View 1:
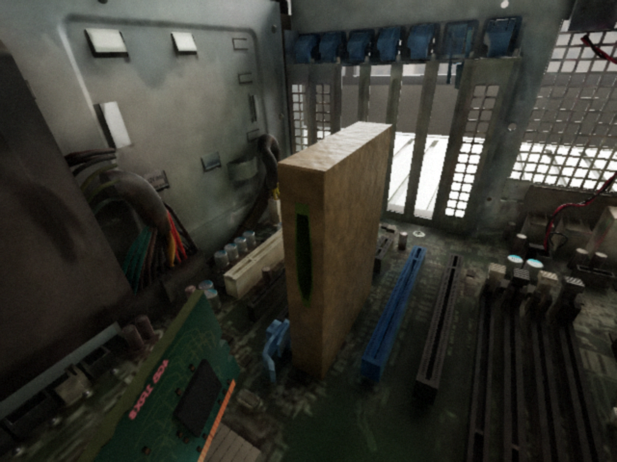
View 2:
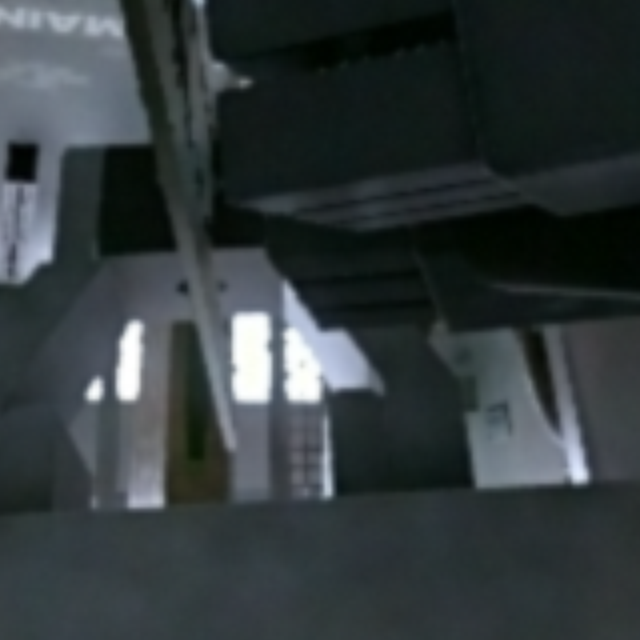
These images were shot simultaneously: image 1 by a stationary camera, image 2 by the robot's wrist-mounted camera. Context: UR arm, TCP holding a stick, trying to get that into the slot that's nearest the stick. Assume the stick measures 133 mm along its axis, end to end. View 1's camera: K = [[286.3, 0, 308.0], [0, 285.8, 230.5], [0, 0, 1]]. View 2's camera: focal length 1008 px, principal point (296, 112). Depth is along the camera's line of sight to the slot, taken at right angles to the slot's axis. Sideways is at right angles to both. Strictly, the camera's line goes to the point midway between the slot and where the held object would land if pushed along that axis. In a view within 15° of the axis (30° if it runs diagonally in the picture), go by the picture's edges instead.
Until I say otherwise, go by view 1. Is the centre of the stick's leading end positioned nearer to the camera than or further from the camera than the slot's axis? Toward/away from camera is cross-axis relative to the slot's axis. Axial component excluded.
nearer
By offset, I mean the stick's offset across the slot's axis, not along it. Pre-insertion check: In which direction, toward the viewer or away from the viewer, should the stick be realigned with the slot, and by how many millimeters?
Away from the viewer, 2.1 mm
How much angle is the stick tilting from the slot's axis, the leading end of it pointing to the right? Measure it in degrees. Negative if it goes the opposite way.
-17
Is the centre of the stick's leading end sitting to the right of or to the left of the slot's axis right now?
left
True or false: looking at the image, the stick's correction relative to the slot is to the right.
True
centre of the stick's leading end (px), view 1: (221, 336)
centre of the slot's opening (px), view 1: (303, 261)
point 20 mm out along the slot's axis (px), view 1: (263, 305)
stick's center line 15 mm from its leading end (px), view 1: (182, 414)
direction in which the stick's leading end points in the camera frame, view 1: [0.23, -0.62, 0.75]
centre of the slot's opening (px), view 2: (197, 383)
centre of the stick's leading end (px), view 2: (232, 367)
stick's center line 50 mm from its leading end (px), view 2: (212, 260)
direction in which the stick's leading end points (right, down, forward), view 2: [0.01, 0.53, 0.85]
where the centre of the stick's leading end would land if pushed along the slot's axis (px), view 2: (199, 396)
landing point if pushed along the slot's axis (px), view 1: (302, 253)
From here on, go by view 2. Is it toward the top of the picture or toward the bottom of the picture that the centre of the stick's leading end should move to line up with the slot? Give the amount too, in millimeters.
up, 2.8 mm
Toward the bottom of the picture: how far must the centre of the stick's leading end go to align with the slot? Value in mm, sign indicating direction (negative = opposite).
-2.8
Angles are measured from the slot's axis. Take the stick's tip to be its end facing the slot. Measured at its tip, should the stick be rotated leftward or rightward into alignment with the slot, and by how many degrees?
Leftward, 16°
